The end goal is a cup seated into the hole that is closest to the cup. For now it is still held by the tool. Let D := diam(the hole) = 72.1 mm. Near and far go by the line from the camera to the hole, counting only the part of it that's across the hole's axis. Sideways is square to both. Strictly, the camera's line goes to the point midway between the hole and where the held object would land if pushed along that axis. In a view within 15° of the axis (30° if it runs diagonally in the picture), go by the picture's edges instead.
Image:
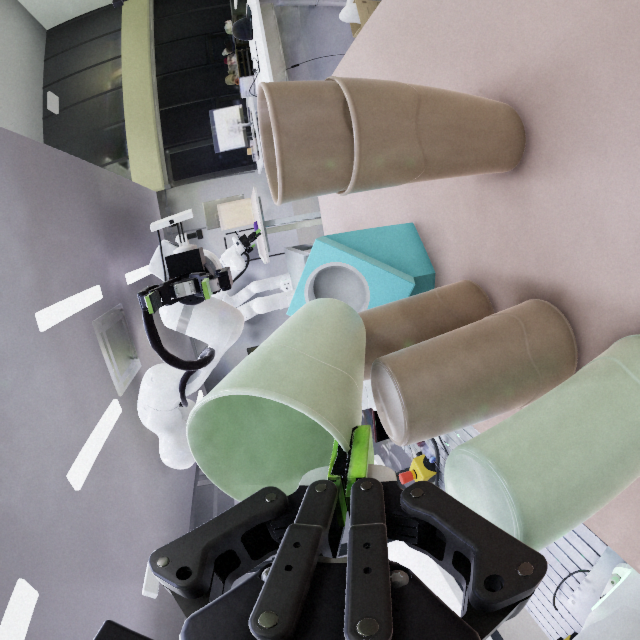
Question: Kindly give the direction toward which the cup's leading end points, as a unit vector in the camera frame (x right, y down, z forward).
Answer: [0.21, -0.37, 0.90]
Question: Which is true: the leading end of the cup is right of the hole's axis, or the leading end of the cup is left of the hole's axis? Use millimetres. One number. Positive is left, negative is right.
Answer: -12.4
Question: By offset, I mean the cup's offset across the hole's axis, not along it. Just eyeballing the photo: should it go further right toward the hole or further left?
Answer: It should go further left.
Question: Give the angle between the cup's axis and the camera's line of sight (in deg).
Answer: 26.7°
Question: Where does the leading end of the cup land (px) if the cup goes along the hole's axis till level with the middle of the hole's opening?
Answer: (346, 297)
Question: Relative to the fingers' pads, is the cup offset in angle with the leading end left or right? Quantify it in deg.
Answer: right, 4.1°
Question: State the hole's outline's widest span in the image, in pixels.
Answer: 59 px
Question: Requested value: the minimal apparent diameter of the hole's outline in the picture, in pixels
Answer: 56 px
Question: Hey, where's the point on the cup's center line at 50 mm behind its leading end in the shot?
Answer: (315, 359)
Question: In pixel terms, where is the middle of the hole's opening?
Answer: (336, 294)
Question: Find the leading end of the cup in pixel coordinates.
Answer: (328, 332)
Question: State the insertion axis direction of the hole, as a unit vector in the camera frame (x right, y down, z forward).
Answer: [0.21, -0.33, 0.92]
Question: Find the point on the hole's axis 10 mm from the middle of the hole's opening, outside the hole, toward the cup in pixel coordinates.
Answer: (335, 297)
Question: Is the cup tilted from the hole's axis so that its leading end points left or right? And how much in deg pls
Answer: left, 1.3°
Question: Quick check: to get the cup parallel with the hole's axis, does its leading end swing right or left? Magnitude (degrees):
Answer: right, 1.3°
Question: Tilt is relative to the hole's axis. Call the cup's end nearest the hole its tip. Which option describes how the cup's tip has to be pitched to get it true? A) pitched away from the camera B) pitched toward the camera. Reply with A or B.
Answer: A
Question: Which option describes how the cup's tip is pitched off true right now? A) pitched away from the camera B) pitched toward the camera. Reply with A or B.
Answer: B
